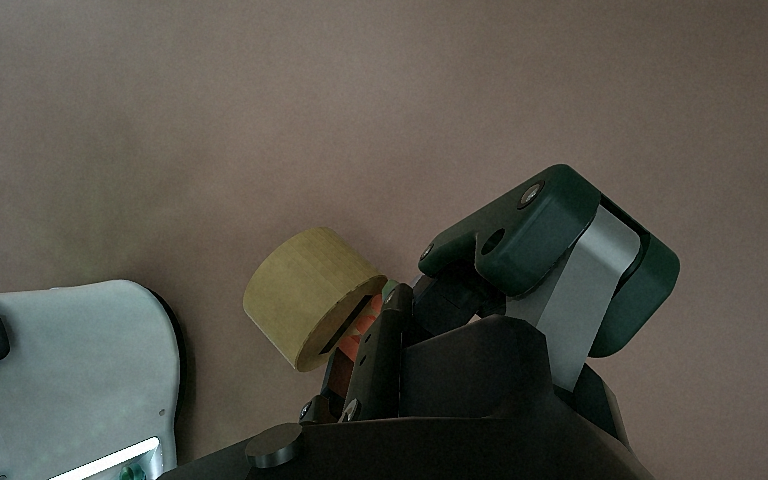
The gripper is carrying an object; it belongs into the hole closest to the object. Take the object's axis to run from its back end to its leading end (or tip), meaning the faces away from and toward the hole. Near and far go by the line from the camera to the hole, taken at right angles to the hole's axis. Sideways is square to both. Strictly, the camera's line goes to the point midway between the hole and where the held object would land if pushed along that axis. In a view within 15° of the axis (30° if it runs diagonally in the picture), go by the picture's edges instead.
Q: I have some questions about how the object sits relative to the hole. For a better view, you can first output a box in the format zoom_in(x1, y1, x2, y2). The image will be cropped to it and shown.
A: zoom_in(260, 250, 410, 400)
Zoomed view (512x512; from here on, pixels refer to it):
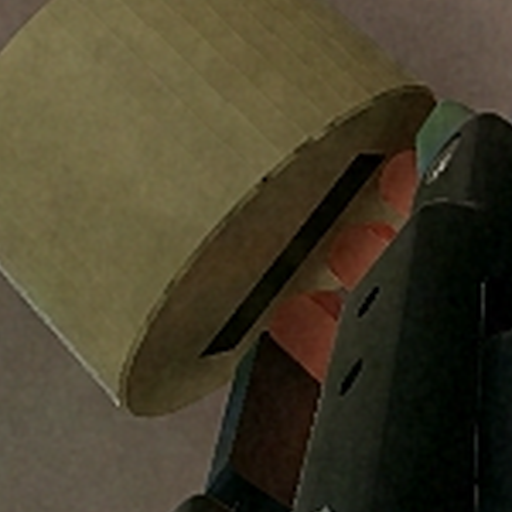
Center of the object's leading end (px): [343, 232]
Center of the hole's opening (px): [294, 255]
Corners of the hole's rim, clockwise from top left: [358, 153], [386, 155], [234, 349], [198, 358]
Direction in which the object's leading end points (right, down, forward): [-0.72, -0.59, 0.36]
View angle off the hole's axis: 73°
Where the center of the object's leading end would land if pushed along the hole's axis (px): [328, 218]
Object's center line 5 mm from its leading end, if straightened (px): [370, 259]
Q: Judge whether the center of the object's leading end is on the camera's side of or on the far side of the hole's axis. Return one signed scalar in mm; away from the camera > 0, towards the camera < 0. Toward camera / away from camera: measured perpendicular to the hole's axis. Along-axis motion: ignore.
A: 0.1
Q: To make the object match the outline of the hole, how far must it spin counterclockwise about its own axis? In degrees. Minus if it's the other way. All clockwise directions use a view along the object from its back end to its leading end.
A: 1
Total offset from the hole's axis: 6.4 mm
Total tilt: 0°
